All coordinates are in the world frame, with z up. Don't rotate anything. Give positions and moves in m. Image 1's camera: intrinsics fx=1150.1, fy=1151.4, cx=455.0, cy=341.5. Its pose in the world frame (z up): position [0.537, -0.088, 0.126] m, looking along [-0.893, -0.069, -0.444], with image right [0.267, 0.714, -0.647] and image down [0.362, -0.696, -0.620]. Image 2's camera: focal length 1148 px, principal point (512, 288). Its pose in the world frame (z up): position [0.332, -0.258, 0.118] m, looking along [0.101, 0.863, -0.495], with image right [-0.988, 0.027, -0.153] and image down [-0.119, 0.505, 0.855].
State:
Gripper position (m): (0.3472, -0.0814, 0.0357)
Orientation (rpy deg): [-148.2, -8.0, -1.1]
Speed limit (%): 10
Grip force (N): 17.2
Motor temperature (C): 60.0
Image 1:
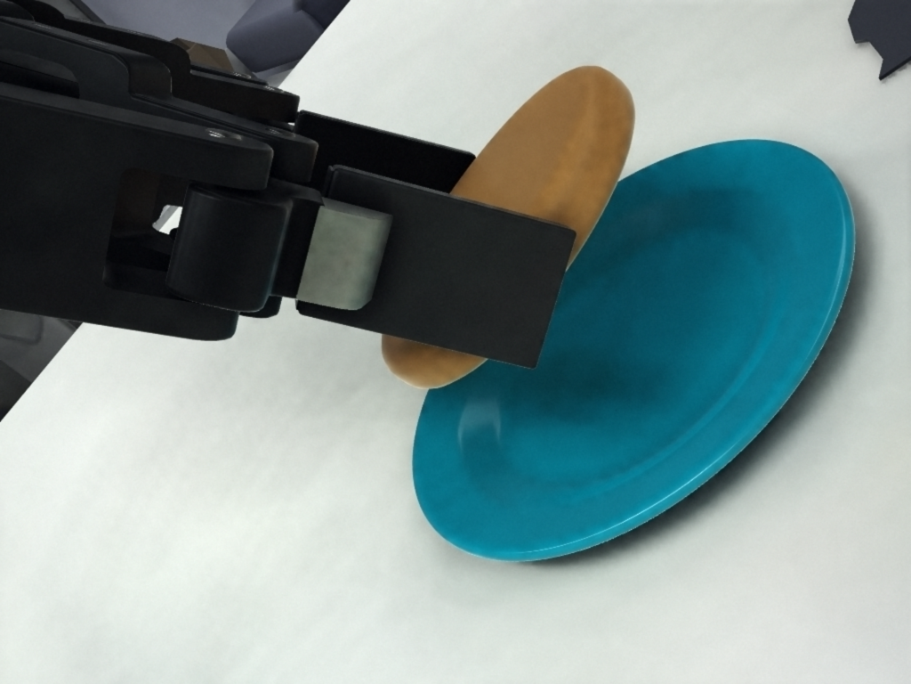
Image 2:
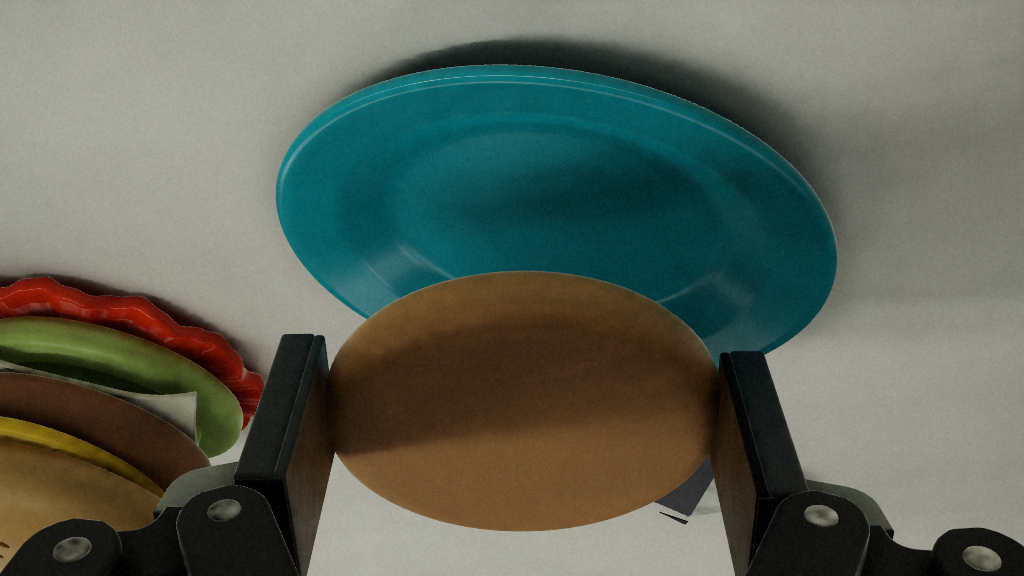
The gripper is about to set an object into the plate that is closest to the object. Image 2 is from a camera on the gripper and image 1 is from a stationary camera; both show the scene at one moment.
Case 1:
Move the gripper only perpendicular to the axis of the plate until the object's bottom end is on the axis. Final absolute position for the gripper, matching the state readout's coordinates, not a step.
(0.3468, -0.0814, 0.0357)
